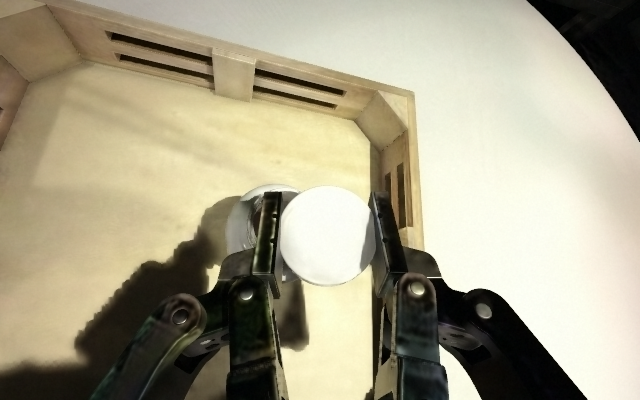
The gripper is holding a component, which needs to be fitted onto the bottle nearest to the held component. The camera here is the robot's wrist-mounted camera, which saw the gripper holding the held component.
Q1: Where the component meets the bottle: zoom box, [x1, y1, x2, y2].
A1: [200, 150, 430, 380]
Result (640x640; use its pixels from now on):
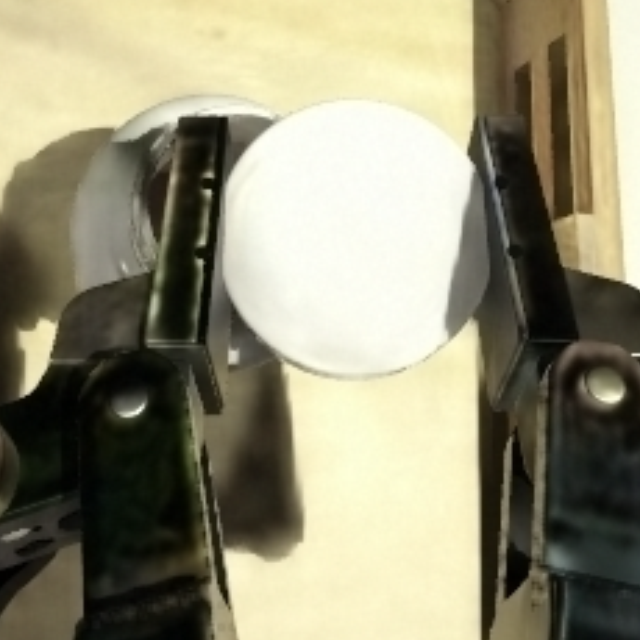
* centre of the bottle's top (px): (244, 202)
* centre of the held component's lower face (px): (352, 244)
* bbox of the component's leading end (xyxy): [221, 121, 481, 380]
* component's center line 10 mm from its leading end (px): (355, 230)
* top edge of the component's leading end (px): (351, 121)
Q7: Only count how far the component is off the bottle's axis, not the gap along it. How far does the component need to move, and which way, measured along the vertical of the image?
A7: 8.5 mm toward the top
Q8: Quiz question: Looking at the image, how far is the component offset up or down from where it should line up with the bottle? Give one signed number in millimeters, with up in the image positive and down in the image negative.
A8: -8.5 mm
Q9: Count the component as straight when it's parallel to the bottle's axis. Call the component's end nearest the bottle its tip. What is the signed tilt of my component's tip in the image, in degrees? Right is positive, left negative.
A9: 16°
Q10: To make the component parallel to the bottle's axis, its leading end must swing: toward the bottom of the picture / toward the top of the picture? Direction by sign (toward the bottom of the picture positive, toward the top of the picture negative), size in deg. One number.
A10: -2
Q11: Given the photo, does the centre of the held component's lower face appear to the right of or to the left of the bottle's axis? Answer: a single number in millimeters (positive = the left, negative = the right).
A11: -14.5
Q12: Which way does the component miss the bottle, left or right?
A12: right
